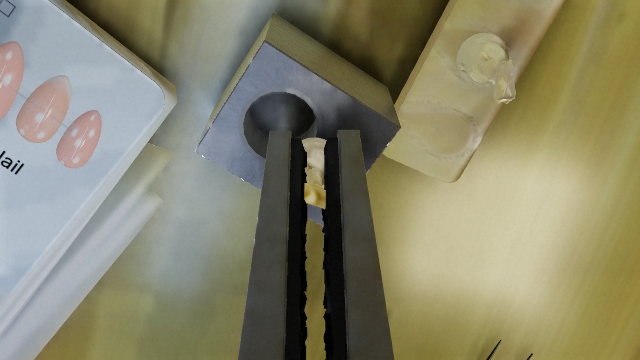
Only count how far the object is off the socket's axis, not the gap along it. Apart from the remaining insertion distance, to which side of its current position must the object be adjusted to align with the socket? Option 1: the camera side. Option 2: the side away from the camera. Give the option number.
1
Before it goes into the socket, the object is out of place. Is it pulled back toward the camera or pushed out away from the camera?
Pushed out
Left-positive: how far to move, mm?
7.7 mm
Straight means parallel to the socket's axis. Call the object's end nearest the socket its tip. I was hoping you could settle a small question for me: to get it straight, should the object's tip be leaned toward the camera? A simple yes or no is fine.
Yes
